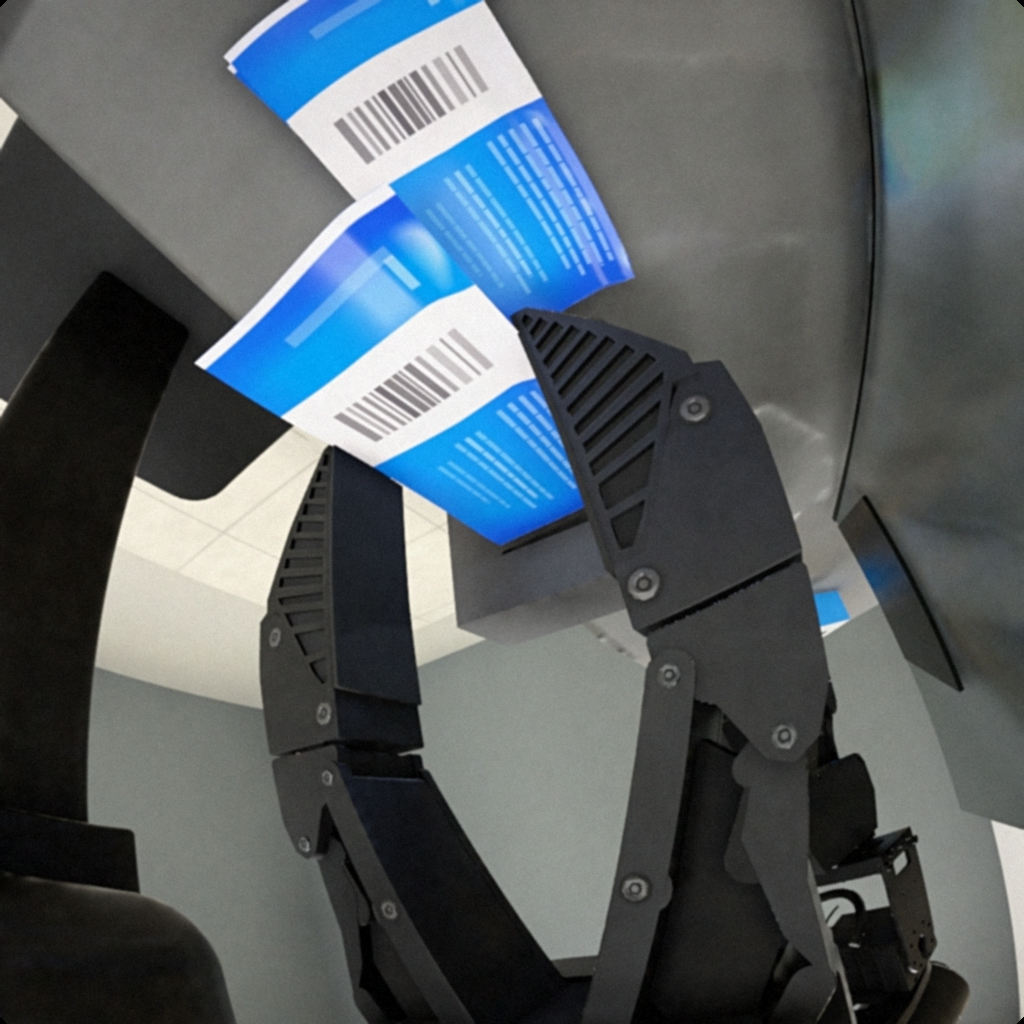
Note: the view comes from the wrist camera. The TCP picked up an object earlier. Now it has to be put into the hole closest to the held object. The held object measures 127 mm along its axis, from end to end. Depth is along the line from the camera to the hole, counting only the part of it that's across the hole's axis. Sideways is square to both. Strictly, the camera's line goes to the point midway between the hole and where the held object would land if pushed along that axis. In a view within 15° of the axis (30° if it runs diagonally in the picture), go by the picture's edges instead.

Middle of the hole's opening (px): (568, 523)
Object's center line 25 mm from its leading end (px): (534, 488)
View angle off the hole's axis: 34°
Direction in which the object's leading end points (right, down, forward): [0.51, 0.35, 0.79]
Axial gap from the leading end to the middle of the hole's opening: 4 mm
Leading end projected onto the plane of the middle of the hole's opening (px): (571, 519)
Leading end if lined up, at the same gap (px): (564, 519)
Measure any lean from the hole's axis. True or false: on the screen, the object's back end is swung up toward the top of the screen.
False
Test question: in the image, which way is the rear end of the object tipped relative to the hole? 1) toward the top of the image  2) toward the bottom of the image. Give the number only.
2
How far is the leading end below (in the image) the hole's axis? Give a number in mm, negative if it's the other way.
-2
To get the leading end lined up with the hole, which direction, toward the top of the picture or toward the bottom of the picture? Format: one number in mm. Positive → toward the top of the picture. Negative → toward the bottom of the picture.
-2
